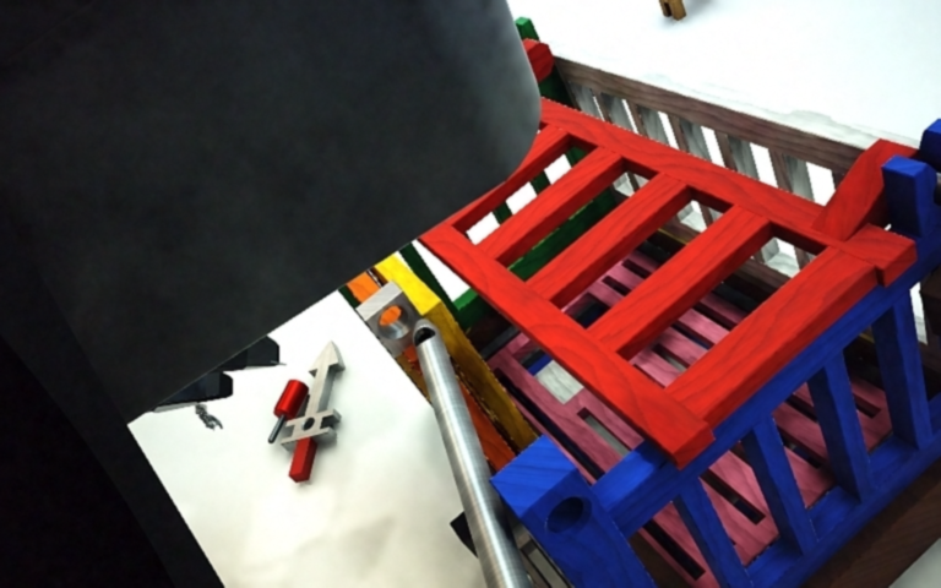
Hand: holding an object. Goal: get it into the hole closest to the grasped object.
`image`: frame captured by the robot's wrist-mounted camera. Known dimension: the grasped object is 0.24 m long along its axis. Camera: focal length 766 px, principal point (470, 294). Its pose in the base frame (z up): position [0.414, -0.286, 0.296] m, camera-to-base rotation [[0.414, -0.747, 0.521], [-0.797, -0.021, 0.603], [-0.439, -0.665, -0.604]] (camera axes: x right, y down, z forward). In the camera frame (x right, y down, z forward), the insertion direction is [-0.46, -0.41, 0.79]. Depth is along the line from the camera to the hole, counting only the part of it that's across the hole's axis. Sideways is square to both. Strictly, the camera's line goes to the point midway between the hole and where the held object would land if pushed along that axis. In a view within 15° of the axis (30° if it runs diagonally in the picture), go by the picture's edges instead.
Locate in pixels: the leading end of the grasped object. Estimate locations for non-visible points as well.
(422, 325)
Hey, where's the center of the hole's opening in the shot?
(395, 321)
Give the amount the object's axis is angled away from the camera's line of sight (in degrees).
34 deg
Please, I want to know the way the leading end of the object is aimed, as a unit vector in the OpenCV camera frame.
[-0.23, -0.50, 0.83]
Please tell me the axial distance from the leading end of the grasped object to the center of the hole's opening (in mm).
4.8 mm
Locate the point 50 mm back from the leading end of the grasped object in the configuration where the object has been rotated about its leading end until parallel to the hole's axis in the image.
(509, 418)
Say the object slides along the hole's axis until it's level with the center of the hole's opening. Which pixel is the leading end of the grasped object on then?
(416, 317)
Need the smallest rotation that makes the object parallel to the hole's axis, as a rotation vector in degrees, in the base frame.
[3, -2, 14]
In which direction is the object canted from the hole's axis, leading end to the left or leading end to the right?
right
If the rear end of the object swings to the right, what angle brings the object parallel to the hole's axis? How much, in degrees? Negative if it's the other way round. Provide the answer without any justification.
14
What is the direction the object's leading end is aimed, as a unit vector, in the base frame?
[0.71, 0.70, -0.07]
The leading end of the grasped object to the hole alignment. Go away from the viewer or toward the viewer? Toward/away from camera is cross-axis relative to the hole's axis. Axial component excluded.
toward
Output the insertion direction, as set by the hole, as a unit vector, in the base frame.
[0.53, 0.85, -0.01]
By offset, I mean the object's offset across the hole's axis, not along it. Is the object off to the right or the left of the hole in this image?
The right
